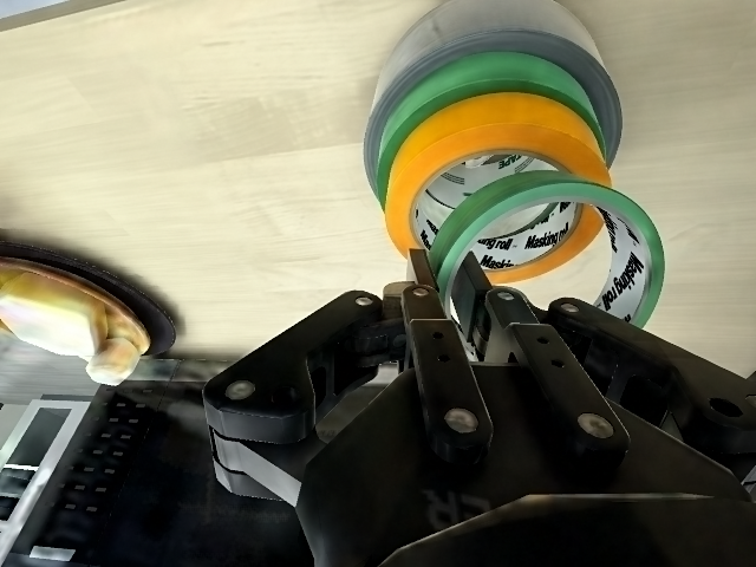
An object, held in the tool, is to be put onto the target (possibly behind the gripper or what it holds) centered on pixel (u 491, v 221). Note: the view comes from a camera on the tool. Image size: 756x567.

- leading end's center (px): [525, 272]
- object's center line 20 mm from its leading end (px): [542, 292]
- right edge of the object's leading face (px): [628, 250]
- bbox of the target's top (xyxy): [384, 122, 612, 285]
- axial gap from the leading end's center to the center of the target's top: 28 mm
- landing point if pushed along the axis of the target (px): [519, 228]
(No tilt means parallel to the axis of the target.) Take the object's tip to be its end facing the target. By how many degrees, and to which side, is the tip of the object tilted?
15° to the left
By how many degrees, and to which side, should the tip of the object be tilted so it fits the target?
15° to the right
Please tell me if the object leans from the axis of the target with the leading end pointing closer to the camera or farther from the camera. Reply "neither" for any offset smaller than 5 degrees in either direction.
farther
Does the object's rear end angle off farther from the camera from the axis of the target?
no
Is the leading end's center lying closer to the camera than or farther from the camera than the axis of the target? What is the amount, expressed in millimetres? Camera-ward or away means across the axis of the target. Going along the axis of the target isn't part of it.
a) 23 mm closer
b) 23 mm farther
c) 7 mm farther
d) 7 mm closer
c
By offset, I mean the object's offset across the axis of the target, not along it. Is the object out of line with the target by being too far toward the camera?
No
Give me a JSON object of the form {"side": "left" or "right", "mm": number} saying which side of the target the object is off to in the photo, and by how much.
{"side": "right", "mm": 13}
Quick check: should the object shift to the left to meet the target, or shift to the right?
It should shift to the left.
